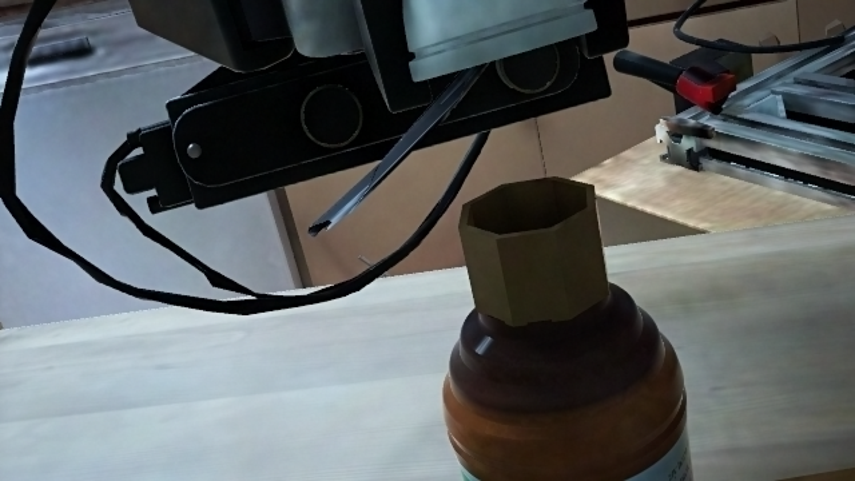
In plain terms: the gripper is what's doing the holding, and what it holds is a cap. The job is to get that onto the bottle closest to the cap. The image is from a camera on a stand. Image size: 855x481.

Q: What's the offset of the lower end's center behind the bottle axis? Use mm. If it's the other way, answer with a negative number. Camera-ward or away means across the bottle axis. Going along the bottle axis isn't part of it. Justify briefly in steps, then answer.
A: Lower end at (504, 56), bottle at (527, 206)
Gap along the axis ≈ 26.6 mm
Pushed straight on, it lands at (532, 209)
Its miss has a component of 3.9 px toward the viewer
Scale that way ≈ 2.34 px/mm
Offset = 3.9 / 2.34 = 1.7 mm
Answer: -1.7
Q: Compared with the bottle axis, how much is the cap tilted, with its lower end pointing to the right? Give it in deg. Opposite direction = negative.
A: 5
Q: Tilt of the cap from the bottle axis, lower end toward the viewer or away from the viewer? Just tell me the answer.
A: Toward
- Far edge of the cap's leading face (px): (506, 54)
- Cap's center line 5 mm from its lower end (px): (496, 25)
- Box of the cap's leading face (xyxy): [413, 29, 598, 82]
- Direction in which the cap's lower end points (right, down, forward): [0.28, 0.95, 0.15]
